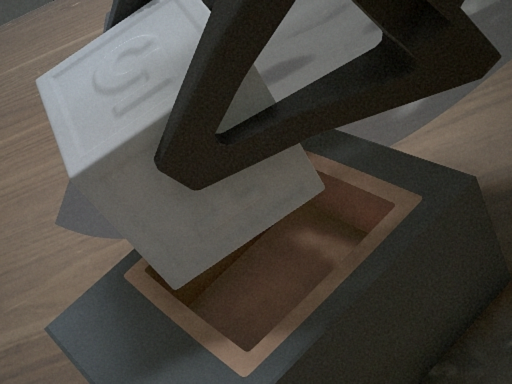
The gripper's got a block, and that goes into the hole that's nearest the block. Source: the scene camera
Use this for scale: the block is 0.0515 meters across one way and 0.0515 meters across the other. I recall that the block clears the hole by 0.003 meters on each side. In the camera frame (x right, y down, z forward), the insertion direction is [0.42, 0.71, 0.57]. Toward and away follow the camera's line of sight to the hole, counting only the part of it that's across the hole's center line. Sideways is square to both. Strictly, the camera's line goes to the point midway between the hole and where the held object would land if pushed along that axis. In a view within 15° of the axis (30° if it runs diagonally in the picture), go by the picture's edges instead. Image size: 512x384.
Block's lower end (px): (220, 190)
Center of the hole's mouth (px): (262, 239)
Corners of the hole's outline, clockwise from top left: (141, 270), (273, 152), (398, 203), (247, 355)
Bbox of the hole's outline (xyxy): [141, 152, 398, 355]
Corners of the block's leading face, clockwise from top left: (129, 190), (258, 103), (327, 190), (175, 293)
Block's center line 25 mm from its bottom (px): (180, 136)
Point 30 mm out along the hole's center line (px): (215, 163)
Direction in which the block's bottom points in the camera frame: [0.42, 0.61, 0.68]
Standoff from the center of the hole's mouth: 9.0 mm
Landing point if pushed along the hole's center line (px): (233, 211)
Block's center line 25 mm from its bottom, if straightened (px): (181, 127)
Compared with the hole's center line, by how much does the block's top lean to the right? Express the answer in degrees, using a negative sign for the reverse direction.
-3
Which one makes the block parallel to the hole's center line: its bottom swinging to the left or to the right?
Left
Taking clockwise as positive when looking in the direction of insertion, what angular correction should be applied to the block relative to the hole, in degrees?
-18°
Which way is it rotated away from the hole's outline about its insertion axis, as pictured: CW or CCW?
CW
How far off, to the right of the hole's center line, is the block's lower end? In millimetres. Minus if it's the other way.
-2.8
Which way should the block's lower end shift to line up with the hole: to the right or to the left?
Right
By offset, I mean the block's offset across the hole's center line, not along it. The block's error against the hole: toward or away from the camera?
Away
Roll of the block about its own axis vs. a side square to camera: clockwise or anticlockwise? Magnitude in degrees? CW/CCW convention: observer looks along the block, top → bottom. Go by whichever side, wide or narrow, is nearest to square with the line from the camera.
3° clockwise
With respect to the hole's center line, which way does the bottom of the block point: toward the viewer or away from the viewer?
Away
